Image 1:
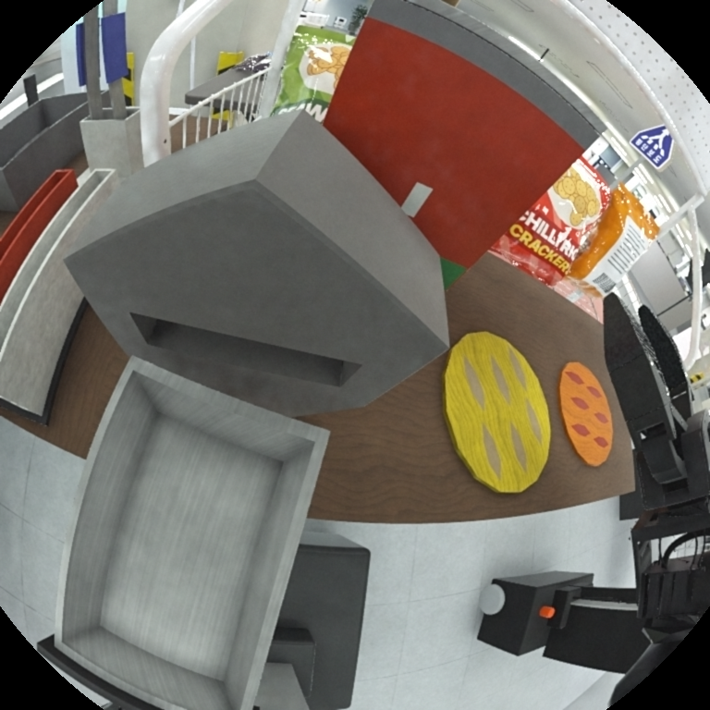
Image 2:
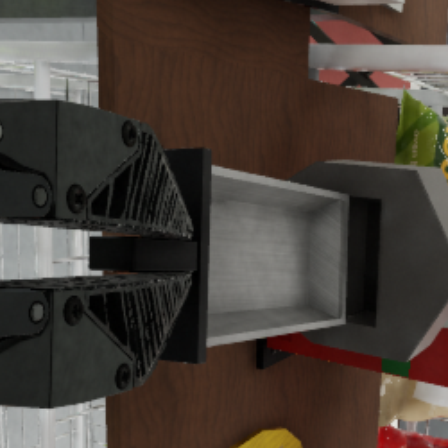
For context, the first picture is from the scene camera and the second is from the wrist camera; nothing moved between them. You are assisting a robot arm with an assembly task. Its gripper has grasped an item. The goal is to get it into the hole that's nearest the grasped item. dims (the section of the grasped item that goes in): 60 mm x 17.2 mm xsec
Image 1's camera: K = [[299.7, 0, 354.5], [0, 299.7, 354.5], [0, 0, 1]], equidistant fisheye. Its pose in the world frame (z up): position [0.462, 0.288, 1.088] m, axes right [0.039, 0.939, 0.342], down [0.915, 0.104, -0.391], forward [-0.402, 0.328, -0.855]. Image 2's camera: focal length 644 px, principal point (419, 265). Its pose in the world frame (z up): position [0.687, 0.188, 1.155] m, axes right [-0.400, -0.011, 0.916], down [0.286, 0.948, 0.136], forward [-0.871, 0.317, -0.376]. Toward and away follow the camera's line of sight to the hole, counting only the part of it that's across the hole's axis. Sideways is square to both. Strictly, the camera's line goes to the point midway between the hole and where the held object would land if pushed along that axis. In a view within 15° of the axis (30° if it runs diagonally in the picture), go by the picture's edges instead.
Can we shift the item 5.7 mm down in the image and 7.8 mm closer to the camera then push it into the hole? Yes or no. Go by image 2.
No. Swing the item's tail end 9.4° down in the image and 3.8° farther from the camera, pivoting on its leading end. Twist it 6.0° clockwise, as seen from its tail end. Then make that move, and guide it straight in.
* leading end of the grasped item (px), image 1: (225, 401)
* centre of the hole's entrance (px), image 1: (241, 353)
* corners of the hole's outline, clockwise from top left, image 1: (128, 311), (363, 364), (340, 387), (147, 344)
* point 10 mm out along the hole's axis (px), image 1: (232, 388)
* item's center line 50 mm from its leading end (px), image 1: (171, 565)
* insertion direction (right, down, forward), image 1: [0.07, -0.90, 0.44]
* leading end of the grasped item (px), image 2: (331, 259)
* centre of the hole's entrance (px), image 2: (360, 262)
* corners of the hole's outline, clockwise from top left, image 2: (345, 195), (381, 199), (375, 327), (340, 320)
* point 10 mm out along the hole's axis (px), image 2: (350, 265)
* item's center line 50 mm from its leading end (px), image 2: (266, 257)
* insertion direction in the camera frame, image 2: [0.40, -0.17, 0.90]
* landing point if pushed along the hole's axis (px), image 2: (343, 255)
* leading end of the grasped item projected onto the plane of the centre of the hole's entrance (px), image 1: (234, 364)
